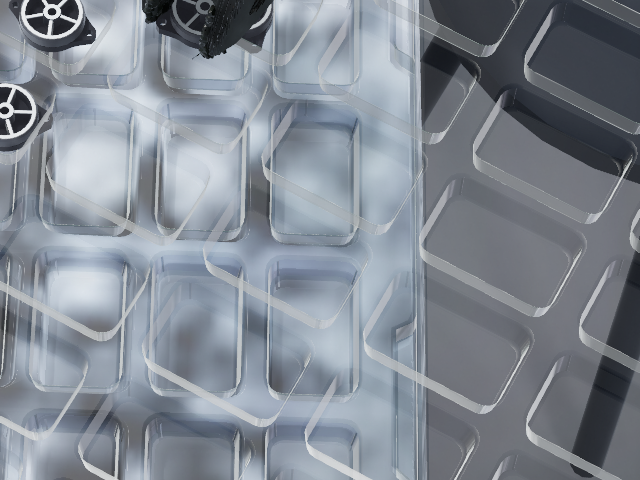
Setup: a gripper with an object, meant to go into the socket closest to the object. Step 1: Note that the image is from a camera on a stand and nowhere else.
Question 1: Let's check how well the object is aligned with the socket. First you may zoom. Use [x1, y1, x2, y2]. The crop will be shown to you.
[0, 0, 370, 370]
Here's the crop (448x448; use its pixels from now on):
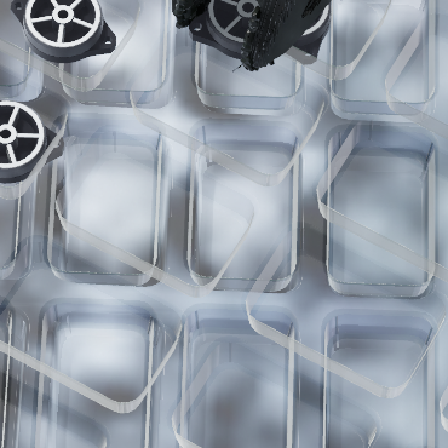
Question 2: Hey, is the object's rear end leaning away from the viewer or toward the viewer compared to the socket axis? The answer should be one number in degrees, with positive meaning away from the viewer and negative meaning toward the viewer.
-1
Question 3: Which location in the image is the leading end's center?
[247, 22]
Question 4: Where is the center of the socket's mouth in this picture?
[227, 96]
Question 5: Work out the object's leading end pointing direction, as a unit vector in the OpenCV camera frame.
[-0.06, 0.41, 0.91]
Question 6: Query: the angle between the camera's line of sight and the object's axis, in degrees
29 deg
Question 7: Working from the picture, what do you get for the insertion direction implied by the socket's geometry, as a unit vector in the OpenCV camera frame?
[-0.07, 0.43, 0.90]
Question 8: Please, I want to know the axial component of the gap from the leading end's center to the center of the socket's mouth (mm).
36 mm
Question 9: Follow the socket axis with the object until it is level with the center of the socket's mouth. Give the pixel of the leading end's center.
[242, 100]
